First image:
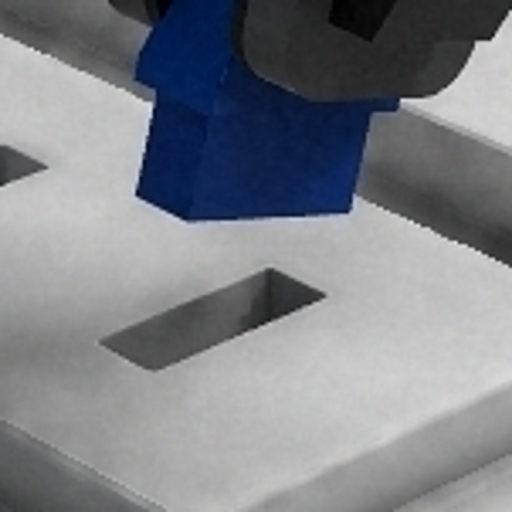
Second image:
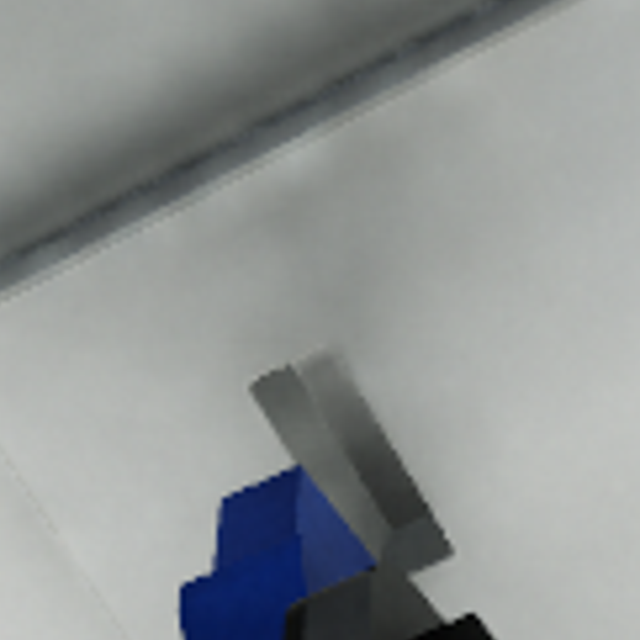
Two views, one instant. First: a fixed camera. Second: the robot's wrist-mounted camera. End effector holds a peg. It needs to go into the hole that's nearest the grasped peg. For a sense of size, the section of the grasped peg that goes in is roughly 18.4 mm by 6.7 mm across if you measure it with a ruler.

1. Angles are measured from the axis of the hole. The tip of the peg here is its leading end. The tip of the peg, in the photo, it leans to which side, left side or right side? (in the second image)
left
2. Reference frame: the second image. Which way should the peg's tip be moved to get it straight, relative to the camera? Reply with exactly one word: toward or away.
away
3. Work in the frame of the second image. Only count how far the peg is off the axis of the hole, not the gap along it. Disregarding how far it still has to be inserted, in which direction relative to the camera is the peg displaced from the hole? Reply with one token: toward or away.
away
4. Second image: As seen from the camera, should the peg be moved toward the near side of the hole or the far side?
near
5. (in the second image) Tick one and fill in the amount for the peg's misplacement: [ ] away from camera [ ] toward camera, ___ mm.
Away from camera, 3 mm
